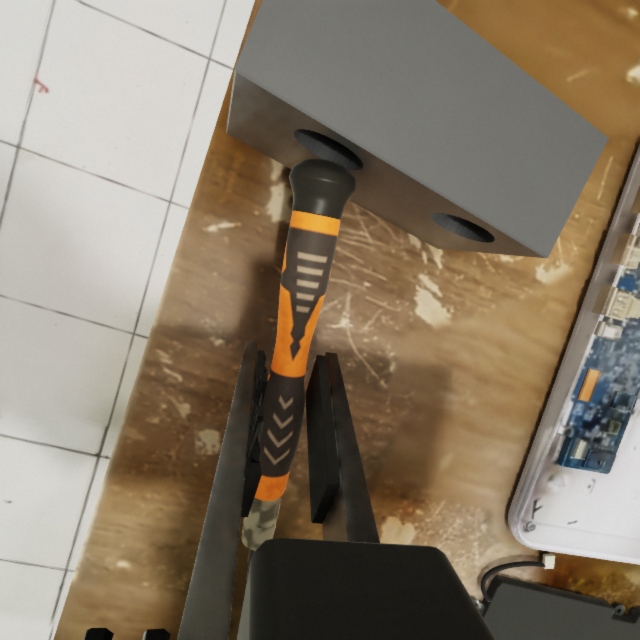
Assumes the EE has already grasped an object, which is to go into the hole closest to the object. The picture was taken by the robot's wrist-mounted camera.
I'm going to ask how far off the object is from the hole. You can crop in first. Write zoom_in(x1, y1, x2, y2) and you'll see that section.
zoom_in(90, 110, 390, 410)
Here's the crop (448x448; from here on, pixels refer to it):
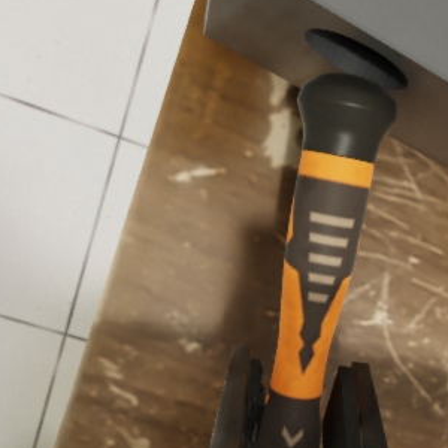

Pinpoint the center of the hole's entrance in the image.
[356, 61]

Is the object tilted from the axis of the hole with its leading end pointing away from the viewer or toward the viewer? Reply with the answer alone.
Toward

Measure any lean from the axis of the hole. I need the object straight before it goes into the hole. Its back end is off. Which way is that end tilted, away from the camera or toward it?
Away from the camera.

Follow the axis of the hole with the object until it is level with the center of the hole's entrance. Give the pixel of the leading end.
[356, 69]

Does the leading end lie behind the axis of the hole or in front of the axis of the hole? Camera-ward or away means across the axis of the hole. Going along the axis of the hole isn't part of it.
Behind

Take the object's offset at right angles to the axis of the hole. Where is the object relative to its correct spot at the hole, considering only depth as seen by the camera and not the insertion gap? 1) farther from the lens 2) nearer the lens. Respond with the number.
1

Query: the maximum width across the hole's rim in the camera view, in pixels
115 px

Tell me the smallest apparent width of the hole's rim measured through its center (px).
33 px

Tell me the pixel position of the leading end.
[353, 75]

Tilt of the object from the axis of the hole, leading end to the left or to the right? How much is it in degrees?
Left, 14.2 deg

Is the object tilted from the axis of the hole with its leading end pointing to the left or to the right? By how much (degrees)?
Left, 14.2 deg

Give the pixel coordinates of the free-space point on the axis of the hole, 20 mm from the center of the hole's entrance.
[313, 157]
